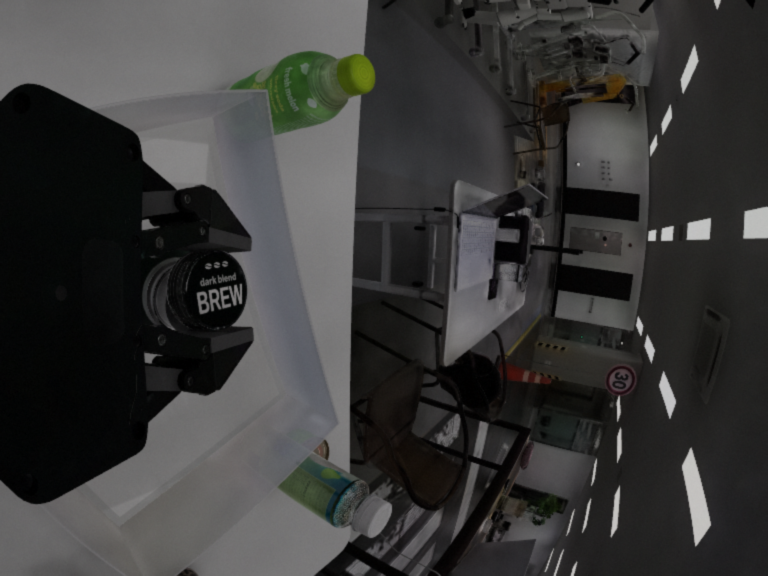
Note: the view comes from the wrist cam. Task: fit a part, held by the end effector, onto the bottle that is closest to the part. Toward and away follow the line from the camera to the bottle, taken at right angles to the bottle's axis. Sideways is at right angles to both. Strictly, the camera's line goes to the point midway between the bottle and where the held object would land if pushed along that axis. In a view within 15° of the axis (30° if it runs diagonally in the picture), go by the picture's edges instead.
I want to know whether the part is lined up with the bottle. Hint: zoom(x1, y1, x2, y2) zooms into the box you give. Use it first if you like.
zoom(130, 180, 300, 350)
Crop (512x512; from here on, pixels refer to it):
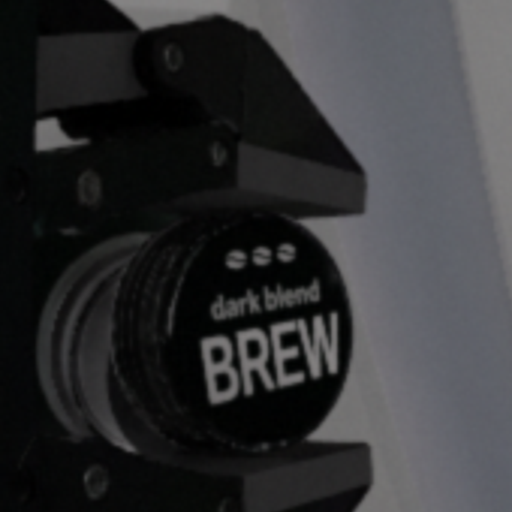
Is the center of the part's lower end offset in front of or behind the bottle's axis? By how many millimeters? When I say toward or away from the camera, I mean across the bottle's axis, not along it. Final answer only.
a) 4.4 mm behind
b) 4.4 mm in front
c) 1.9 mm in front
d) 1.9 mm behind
b
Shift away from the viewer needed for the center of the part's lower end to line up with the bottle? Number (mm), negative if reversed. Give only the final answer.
4.4
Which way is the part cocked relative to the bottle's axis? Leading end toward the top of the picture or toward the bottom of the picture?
Down
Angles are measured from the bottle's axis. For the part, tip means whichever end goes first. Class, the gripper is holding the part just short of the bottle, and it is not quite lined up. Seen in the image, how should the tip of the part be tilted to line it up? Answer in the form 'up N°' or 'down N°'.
up 11°
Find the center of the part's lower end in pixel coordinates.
(206, 332)
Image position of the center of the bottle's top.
(195, 373)
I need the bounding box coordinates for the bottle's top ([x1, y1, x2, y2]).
[107, 275, 278, 467]
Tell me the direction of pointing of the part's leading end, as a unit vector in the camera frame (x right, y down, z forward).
[-0.89, 0.02, 0.46]
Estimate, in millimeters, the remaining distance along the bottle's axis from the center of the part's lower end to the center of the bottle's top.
7.2 mm
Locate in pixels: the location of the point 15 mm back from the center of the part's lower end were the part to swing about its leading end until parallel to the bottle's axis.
(247, 347)
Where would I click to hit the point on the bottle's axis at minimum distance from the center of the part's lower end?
(213, 381)
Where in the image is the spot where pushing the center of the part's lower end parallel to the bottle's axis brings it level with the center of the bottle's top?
(189, 326)
